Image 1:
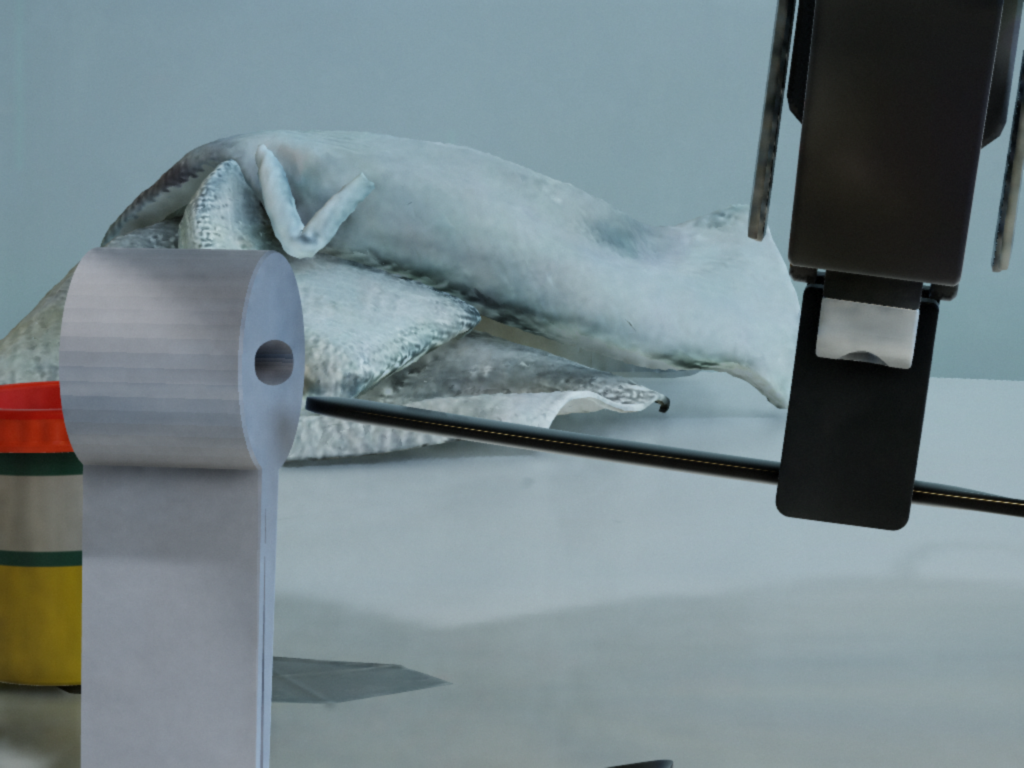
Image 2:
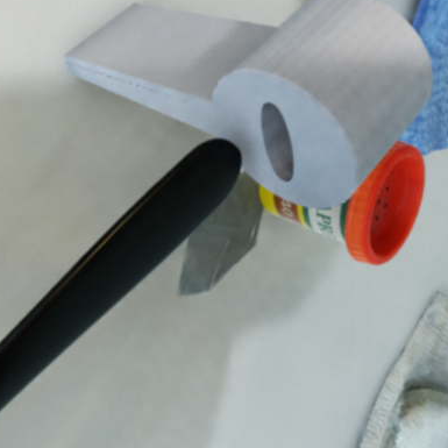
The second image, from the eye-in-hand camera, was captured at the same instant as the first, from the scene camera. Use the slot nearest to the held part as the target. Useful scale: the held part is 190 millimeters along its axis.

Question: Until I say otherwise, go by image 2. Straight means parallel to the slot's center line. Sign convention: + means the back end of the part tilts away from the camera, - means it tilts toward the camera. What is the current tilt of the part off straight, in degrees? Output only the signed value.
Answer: +9
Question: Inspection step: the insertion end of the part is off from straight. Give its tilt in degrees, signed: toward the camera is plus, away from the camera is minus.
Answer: 9°
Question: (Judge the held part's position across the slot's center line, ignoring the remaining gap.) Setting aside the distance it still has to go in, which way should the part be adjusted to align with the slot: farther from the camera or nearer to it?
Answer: Nearer
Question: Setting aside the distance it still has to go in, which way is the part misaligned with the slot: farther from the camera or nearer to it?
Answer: Farther
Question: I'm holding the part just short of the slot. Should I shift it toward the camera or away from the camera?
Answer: I should shift it toward the camera.
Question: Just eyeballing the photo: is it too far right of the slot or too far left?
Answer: It's too far left.
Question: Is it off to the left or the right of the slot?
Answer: left
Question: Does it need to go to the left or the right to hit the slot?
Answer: right
